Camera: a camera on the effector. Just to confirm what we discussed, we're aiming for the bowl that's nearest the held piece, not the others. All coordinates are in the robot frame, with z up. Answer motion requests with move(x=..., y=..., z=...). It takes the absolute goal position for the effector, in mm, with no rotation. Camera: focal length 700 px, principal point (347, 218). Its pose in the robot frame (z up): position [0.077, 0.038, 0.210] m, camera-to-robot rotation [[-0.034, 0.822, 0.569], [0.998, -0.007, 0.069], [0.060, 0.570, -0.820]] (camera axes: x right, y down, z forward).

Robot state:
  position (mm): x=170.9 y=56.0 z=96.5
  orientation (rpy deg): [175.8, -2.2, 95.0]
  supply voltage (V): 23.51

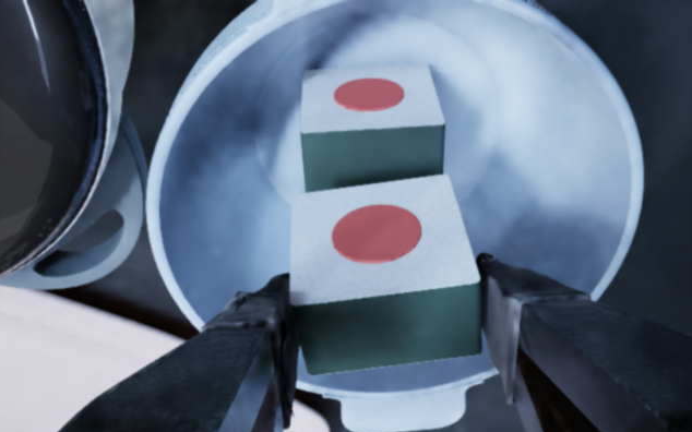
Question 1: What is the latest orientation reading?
[175.8, -2.2, 95.0]
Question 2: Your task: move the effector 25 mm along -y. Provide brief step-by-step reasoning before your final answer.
Now at x=170.9 y=56.0 z=96.5
Move by x=0.0 y=-25.0 z=0.0
x: 170.9 + 0.0 = 170.9
y: 56.0 - 25.0 = 31.0
z: 96.5 + 0.0 = 96.5
Final answer: move(x=170.9, y=31.0, z=96.5)
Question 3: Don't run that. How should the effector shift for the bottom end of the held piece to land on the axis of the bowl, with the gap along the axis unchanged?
move(x=176.5, y=62.4, z=96.5)
